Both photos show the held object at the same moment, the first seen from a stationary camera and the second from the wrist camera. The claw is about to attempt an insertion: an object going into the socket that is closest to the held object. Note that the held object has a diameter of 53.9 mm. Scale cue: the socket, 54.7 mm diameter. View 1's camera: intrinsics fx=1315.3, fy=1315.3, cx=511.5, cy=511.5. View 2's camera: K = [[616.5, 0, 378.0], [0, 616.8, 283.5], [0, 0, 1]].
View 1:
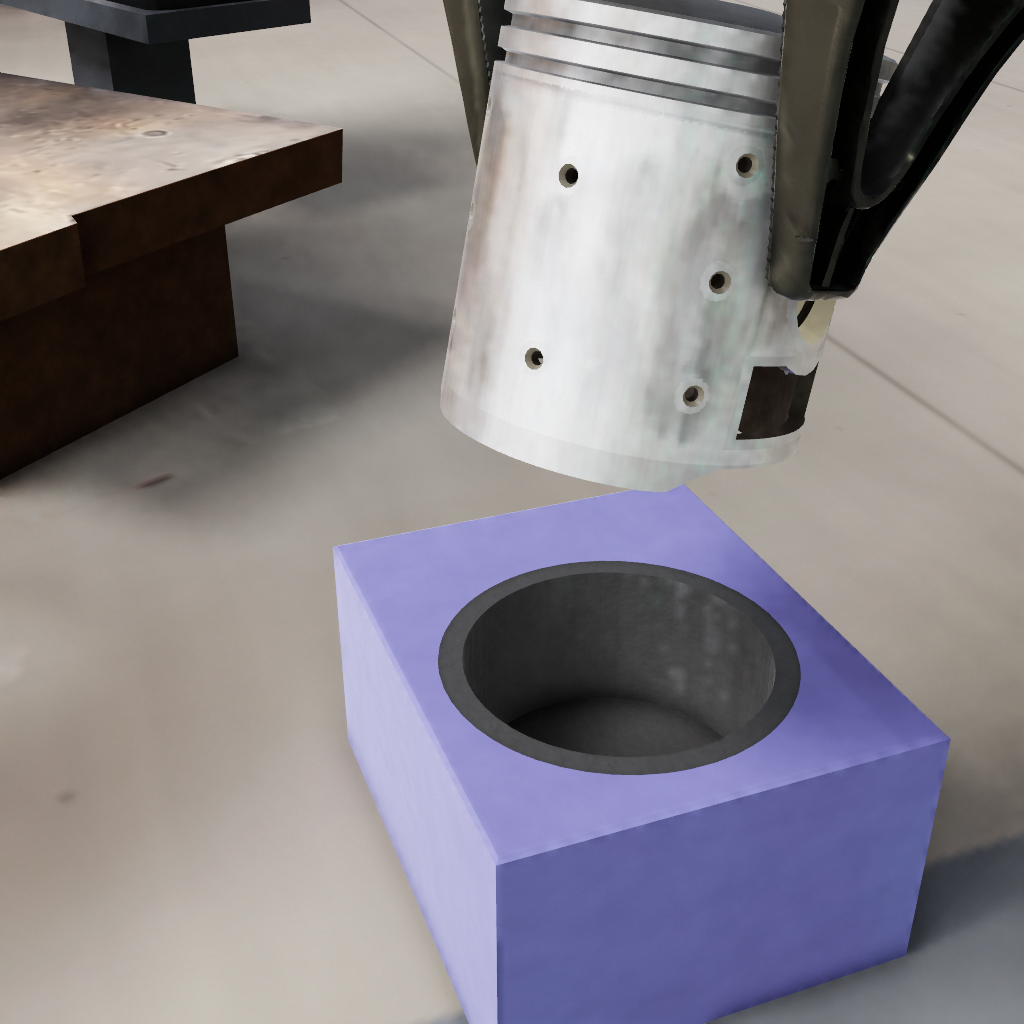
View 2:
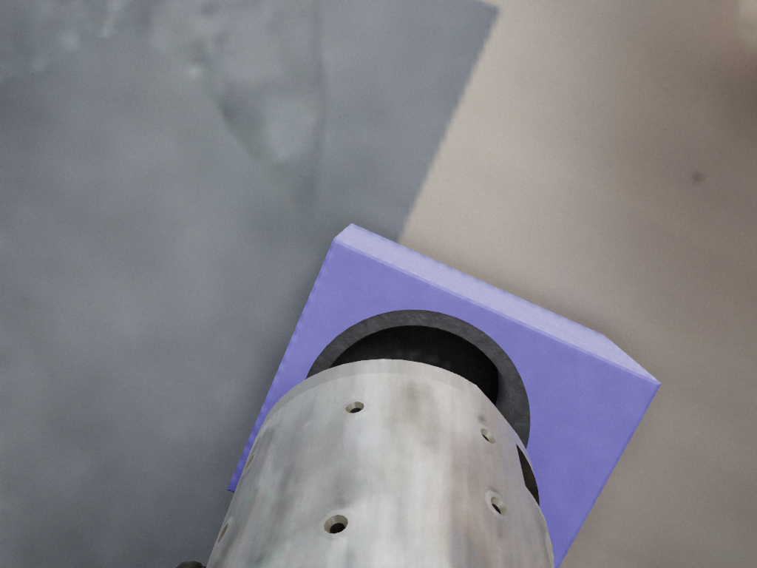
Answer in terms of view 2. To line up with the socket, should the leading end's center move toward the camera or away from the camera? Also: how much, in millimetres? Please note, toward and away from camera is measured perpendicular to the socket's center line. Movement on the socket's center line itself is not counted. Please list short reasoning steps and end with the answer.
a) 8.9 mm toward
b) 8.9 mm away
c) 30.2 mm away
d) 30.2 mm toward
View 2: leading end at (389,479), socket at (412,422)
View 1: leading end at (614,430), socket at (617,655)
Let g be the gap along the axis, d the offset away from view 2's camera, and s the offset to the right in view 2
s ≈ -4.9 mm
In view 2 it looks 10.7 mm out along the axis: 0.39 g + 0.92 d + 0.03 s = 10.7
In view 1 it looks 33.8 mm out along the axis: 0.81 g + 0.44 d + 0.38 s = 33.8
Solving: g = 48.9 mm, d = -8.9 mm
Answer: b

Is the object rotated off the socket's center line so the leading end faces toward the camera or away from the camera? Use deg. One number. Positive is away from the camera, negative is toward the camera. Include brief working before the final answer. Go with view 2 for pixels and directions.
Leading end at (389,479)
10 mm back along its center line: (387,518)
If it were straight, that would be at (387,507)
The difference has a component of 12.2 px away from the camera
At about 5.16 px/mm, that's 12.2 / 5.16 = 2.4 mm
Its back end leans asin(2.4 / 10) = 14° that way, so its leading end points toward the camera
Answer: -14

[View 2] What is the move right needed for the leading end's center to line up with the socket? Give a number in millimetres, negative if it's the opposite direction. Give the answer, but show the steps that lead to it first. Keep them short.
Leading end at (389,479), socket at (412,422)
Gap along the axis ≈ 48.7 mm
Pushed straight in, it lands at (395,391)
Its miss has a component of 18.0 px left
Scale that way ≈ 3.68 px/mm
Offset = 18.0 / 3.68 = 4.9 mm
Answer: 4.9
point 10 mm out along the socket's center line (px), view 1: (619,607)
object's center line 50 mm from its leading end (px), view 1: (686,90)
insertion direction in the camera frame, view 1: [0.00, 0.87, 0.49]
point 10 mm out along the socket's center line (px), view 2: (412,438)
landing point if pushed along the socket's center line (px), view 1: (604,688)
